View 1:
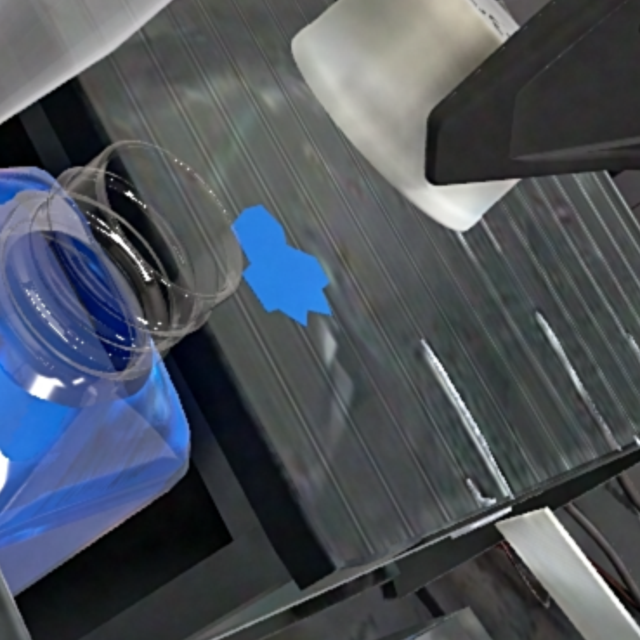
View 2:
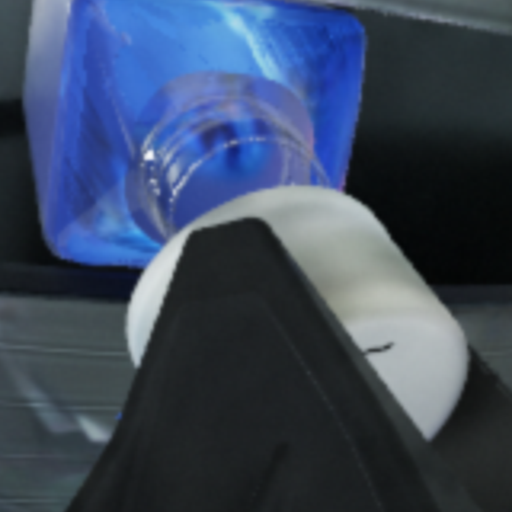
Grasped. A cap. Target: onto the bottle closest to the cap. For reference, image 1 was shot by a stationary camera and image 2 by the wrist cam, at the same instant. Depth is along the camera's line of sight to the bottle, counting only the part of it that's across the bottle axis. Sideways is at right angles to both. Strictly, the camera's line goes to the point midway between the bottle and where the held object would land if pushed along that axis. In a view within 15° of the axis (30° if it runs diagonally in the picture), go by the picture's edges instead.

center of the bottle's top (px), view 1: (174, 218)
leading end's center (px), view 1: (380, 134)
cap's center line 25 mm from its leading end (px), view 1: (500, 25)
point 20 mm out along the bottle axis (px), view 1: (250, 155)
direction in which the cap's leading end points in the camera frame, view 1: [-0.71, 0.64, 0.30]
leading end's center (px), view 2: (262, 301)
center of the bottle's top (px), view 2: (252, 214)
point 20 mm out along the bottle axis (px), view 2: (284, 256)
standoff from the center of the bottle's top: 44.8 mm
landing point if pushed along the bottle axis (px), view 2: (193, 193)
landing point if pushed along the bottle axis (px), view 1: (194, 280)

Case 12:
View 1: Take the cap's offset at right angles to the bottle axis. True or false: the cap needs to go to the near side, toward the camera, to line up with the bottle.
False

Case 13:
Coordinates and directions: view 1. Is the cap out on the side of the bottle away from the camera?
No

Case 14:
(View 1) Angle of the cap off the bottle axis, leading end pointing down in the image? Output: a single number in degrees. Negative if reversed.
+4

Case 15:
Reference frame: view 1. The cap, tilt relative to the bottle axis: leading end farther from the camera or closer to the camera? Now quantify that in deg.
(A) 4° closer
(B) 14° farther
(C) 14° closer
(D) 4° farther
C

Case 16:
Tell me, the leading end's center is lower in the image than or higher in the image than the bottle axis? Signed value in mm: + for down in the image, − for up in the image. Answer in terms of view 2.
-5.8
